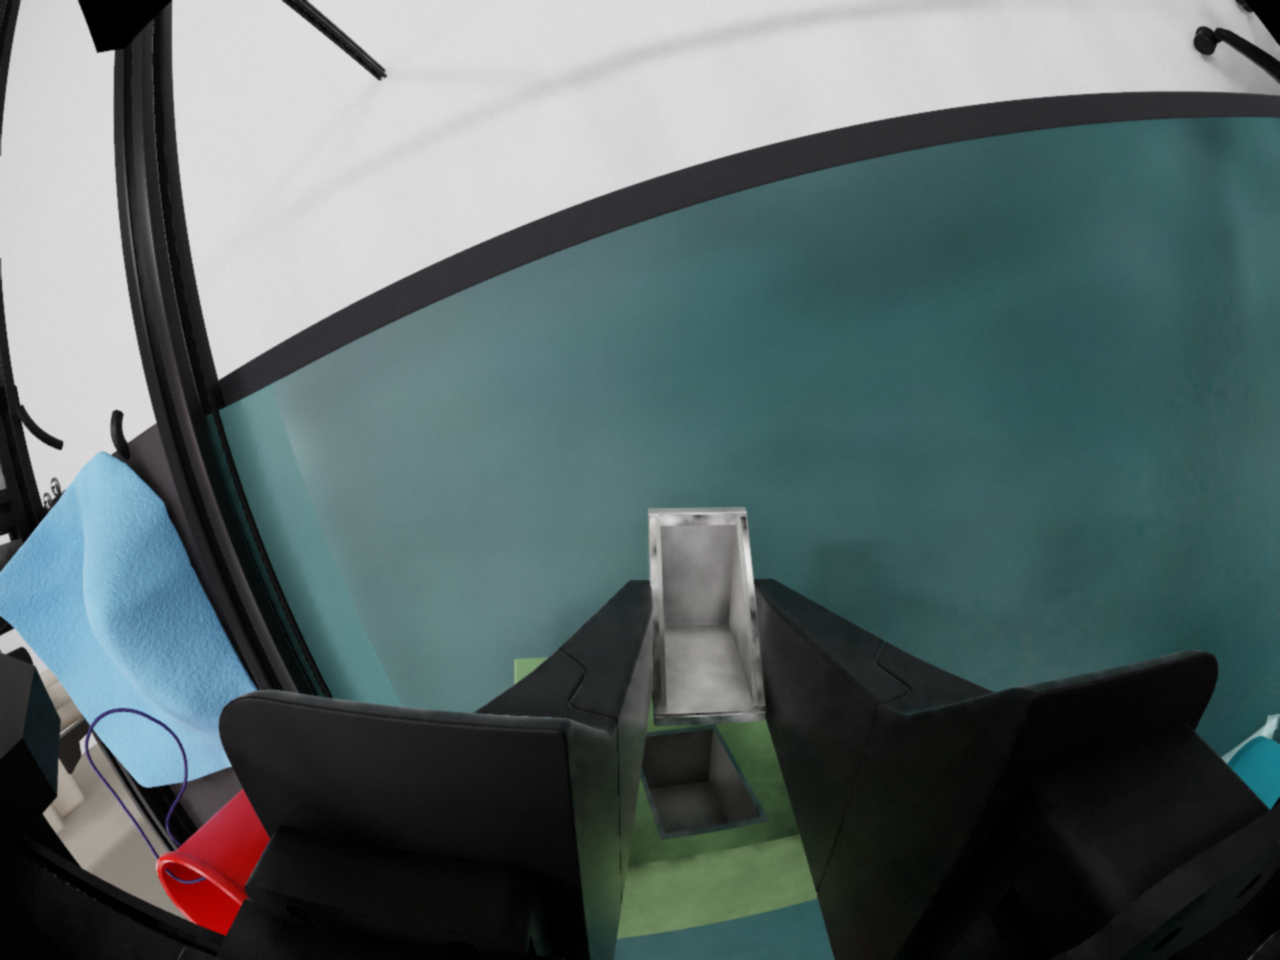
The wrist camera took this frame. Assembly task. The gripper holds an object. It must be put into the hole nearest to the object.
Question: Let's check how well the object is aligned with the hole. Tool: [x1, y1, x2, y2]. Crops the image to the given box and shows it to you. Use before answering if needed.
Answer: [430, 370, 1010, 950]
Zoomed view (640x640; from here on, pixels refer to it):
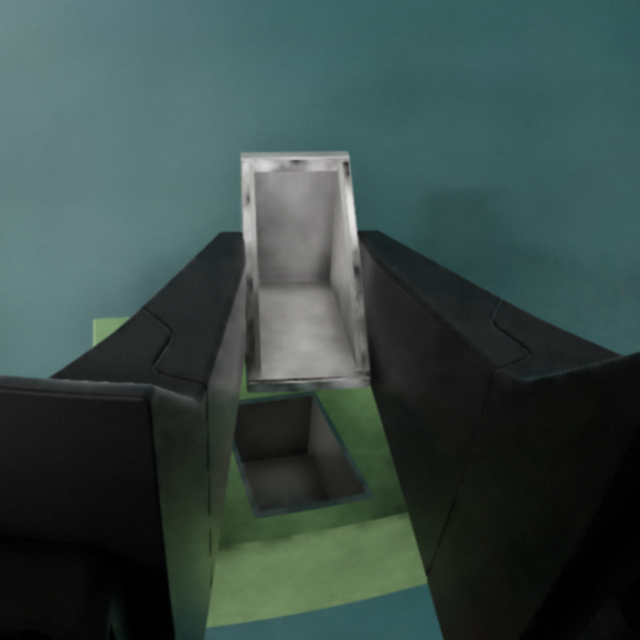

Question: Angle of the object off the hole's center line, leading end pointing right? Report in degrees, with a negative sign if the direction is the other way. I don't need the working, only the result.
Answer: 0

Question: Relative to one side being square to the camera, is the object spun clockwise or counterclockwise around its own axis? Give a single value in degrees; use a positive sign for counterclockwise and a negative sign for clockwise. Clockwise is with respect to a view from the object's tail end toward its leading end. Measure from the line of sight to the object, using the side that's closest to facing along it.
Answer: +8

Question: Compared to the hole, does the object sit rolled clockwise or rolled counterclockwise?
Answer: Clockwise

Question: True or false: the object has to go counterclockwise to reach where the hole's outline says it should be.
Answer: True.

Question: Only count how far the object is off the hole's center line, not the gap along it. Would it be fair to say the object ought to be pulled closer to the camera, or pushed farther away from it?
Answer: pushed

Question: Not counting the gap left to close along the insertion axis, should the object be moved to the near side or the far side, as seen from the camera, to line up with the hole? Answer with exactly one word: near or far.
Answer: far

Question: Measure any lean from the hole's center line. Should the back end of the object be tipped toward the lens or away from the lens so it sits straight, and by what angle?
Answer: Away from the lens, 6°
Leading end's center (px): (298, 334)
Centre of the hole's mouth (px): (288, 447)
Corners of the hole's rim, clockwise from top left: (223, 406), (312, 395), (366, 492), (258, 511)
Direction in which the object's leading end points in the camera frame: [0.00, 0.96, 0.29]
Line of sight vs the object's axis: 55°

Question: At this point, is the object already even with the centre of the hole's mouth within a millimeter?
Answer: No
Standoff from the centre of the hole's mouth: 0.0268 m
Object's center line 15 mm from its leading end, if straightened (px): (302, 253)
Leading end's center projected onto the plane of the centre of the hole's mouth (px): (290, 454)
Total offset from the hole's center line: 0.0022 m
